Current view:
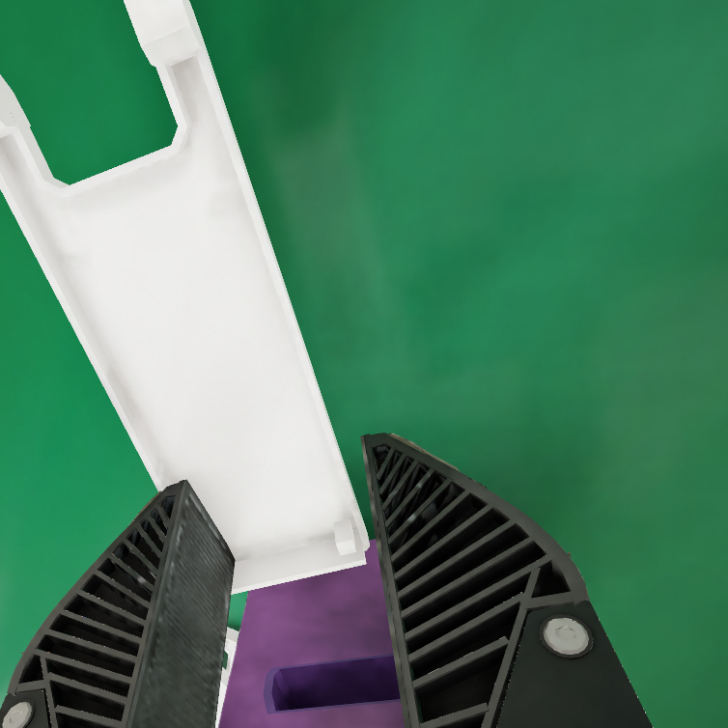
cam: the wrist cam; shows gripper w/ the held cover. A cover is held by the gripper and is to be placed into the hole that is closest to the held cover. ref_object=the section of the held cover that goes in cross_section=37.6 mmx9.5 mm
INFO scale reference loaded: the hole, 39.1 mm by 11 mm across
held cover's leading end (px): (287, 566)
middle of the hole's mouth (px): (355, 680)
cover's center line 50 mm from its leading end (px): (202, 368)
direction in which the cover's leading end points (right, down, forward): [0.33, 0.85, 0.42]
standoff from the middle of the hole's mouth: 26.8 mm
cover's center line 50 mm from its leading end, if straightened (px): (208, 361)
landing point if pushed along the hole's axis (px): (320, 652)
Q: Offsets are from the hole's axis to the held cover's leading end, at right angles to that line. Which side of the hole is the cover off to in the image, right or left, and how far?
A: Left, 5.2 mm
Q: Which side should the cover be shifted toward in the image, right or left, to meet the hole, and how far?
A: Right, 5.2 mm
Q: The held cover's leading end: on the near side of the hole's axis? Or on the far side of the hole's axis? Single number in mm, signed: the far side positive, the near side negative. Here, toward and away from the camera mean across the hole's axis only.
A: 11.0
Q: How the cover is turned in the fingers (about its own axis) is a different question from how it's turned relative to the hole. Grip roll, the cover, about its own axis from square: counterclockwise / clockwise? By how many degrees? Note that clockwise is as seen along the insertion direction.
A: counterclockwise, 2.9°
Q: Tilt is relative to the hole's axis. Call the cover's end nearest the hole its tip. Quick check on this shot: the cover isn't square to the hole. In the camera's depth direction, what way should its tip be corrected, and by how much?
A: Toward the camera, 3.4°
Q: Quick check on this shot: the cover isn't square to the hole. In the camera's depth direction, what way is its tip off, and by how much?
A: Away from the camera, 3.4°
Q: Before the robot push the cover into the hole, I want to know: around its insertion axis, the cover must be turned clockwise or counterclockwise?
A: Clockwise
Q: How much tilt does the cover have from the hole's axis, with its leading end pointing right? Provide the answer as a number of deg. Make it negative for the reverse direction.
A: 1.5
